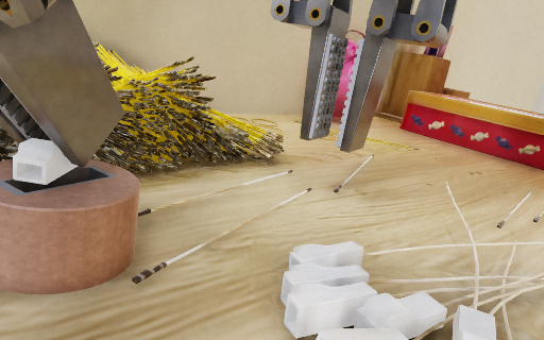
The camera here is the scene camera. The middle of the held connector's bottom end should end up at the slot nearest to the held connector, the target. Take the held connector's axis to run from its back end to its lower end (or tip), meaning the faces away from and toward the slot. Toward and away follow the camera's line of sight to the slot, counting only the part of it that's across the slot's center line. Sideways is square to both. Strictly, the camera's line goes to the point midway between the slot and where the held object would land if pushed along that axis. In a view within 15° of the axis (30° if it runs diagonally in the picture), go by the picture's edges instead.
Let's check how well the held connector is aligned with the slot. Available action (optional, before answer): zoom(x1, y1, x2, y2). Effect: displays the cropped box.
zoom(0, 70, 180, 250)
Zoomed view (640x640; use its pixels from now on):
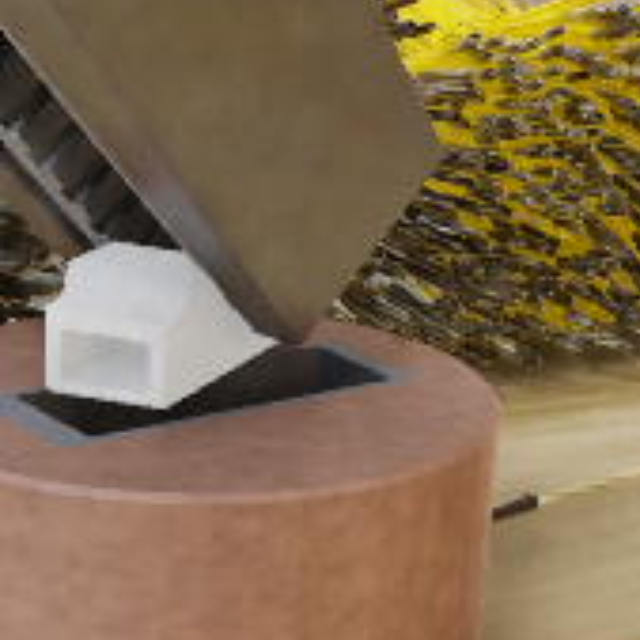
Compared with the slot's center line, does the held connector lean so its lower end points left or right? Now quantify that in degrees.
Right, 1 degree
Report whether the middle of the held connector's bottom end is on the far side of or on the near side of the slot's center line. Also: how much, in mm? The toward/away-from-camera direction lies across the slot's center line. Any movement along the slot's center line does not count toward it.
Far side, 6.7 mm
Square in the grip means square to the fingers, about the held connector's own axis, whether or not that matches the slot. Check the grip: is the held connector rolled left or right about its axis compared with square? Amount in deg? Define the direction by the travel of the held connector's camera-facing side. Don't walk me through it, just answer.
Right, 19 degrees
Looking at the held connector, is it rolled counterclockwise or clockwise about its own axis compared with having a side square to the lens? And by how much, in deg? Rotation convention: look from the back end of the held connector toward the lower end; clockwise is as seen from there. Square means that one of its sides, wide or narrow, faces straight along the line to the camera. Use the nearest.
Clockwise, 27 degrees
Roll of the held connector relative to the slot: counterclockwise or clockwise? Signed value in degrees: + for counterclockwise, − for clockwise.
+30
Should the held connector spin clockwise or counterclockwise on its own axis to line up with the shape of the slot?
Clockwise
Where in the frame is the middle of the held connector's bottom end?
x=191, y=354
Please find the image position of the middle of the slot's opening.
x=216, y=386
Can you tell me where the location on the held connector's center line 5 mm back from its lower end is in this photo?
x=192, y=300
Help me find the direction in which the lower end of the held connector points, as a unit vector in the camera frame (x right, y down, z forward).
[-0.16, 0.95, 0.28]
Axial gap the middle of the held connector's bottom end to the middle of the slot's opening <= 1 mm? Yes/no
Yes
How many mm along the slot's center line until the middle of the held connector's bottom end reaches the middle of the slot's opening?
0.6 mm
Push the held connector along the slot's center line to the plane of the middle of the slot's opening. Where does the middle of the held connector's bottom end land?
x=191, y=360
